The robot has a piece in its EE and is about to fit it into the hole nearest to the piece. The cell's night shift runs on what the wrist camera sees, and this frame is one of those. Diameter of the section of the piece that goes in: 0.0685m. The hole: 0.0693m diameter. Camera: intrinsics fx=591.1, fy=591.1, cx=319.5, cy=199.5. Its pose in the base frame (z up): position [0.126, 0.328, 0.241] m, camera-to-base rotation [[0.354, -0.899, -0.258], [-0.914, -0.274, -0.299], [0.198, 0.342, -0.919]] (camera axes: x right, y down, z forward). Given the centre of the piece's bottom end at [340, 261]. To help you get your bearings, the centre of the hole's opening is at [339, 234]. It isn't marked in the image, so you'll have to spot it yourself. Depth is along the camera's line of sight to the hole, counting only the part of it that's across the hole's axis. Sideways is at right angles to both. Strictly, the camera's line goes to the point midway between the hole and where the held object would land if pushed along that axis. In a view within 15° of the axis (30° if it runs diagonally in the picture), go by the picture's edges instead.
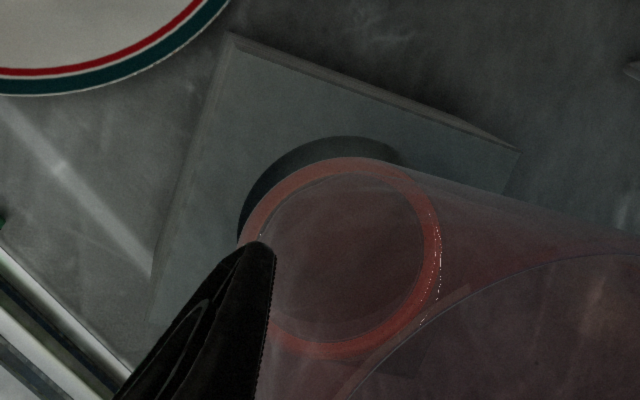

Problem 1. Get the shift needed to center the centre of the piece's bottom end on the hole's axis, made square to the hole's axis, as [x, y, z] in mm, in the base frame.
[-3.9, -9.6, 0.0]

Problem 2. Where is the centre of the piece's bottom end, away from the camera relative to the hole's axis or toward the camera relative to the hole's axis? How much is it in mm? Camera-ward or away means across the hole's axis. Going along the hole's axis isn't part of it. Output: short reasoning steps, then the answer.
Leading end at [340, 261], hole at [339, 234]
Gap along the axis ≈ 33.6 mm
Pushed straight in, it lands at [317, 217]
Its miss has a component of 25.8 px toward the camera
Scale that way ≈ 2.67 px/mm
Offset = 25.8 / 2.67 = 9.7 mm
=> Toward, 9.7 mm

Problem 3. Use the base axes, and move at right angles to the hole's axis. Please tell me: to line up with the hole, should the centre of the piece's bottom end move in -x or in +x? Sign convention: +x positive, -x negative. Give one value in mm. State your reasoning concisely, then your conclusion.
Move right ≈ 3.5 mm, along [0.74, -0.67, 0.00]
Move away from the camera ≈ 9.7 mm, along [-0.67, -0.74, 0.00]
x: 3.5 × 0.74 + 9.7 × -0.67 = -3.9 mm
=> -3.9

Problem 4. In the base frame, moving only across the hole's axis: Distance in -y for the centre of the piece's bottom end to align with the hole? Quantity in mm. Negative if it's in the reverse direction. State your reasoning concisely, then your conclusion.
Move right ≈ 3.5 mm, along [0.74, -0.67, 0.00]
Move away from the camera ≈ 9.7 mm, along [-0.67, -0.74, 0.00]
y: 3.5 × -0.67 + 9.7 × -0.74 = -9.5 mm
=> 9.5

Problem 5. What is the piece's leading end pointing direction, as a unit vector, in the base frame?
[-0.08, 0.05, -1.00]

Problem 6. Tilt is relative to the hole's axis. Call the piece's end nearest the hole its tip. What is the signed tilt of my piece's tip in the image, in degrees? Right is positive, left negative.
-6°

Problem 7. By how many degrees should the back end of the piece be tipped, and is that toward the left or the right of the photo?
6°, toward the left.

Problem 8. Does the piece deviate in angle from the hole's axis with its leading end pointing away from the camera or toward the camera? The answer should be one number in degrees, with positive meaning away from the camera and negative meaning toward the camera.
1
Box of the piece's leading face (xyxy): [233, 155, 438, 356]
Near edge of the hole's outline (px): [292, 149]
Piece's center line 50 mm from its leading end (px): [415, 353]
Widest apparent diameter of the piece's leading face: 216 px
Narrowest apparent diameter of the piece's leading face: 189 px
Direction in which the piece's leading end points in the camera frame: [-0.27, -0.28, 0.92]
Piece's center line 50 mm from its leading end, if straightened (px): [397, 368]
